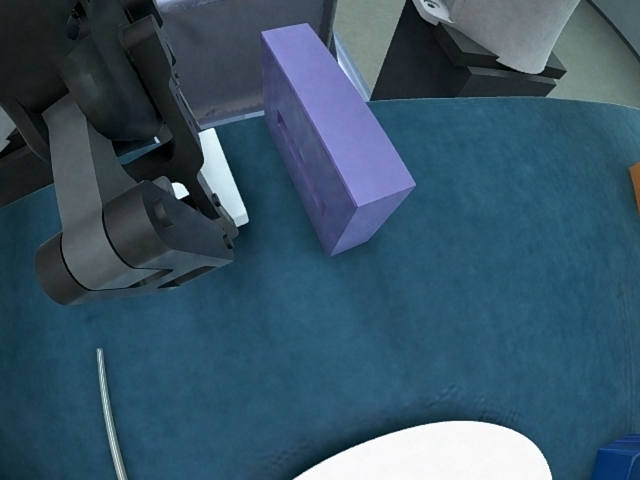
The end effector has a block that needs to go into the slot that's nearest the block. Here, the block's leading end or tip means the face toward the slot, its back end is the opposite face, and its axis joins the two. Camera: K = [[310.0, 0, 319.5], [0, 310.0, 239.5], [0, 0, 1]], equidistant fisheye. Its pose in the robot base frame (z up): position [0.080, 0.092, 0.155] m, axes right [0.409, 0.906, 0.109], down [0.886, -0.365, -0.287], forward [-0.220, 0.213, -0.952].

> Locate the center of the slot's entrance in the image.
(299, 160)

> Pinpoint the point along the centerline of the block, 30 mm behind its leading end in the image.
(176, 193)

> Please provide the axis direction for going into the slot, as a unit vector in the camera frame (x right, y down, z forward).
[0.91, -0.37, 0.21]

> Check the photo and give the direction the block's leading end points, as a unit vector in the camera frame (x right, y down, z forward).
[0.90, -0.37, 0.24]

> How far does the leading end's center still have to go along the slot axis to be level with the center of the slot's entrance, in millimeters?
31.2 mm

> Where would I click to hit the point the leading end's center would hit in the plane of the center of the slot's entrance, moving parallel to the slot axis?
(285, 152)

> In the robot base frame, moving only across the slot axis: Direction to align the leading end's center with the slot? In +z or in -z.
+z

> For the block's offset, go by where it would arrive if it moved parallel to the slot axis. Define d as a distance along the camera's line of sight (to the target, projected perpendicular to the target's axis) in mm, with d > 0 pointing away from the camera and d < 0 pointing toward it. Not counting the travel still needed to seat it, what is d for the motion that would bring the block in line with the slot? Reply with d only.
-23.0

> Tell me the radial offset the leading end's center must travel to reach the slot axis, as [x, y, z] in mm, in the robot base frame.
[16.4, 0.0, 17.1]

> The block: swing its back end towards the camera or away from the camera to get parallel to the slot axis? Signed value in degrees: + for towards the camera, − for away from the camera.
-1.5

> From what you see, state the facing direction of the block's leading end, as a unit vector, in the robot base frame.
[-0.02, 1.00, -0.02]
